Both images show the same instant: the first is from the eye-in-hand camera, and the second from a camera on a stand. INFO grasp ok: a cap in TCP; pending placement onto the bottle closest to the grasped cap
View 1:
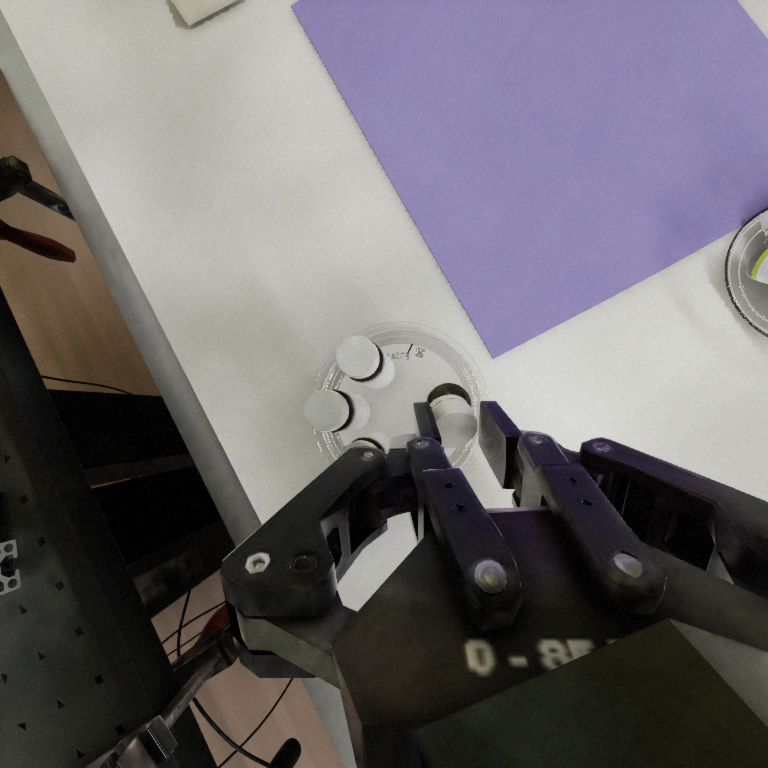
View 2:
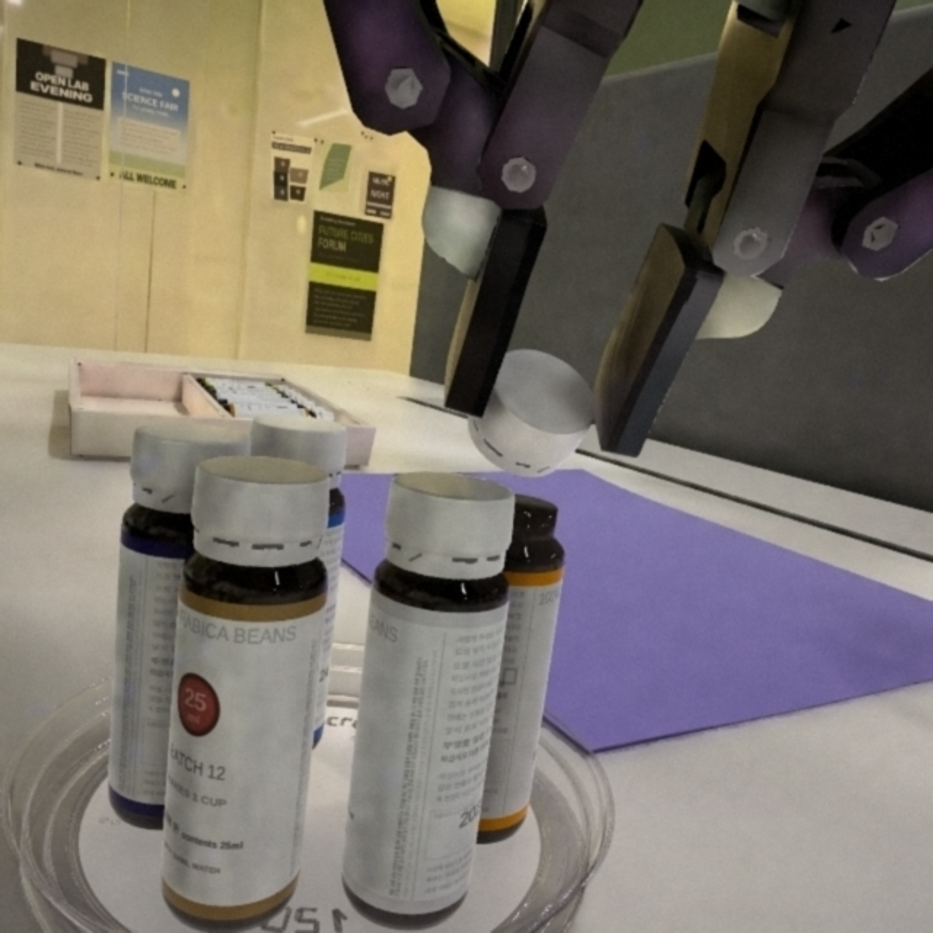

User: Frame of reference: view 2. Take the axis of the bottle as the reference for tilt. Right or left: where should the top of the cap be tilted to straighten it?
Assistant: left
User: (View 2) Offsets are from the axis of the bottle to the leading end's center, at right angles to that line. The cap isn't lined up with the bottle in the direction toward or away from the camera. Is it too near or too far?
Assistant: Too near
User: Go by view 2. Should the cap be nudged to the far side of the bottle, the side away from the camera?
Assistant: Yes
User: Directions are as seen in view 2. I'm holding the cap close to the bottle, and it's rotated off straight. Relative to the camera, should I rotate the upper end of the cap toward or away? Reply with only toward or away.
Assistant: away
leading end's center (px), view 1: [446, 412]
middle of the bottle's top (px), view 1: [449, 404]
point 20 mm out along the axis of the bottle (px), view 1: [450, 403]
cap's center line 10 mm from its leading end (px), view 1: [452, 425]
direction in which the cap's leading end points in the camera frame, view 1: [-0.11, -0.56, 0.82]
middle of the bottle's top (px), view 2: [513, 502]
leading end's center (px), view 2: [516, 435]
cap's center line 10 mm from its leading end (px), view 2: [537, 401]
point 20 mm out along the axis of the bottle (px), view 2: [526, 405]
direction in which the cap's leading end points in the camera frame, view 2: [-0.34, 0.60, 0.73]
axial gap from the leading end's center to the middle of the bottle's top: 14.4 mm
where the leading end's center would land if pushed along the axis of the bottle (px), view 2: [507, 506]
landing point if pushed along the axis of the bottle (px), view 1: [446, 412]
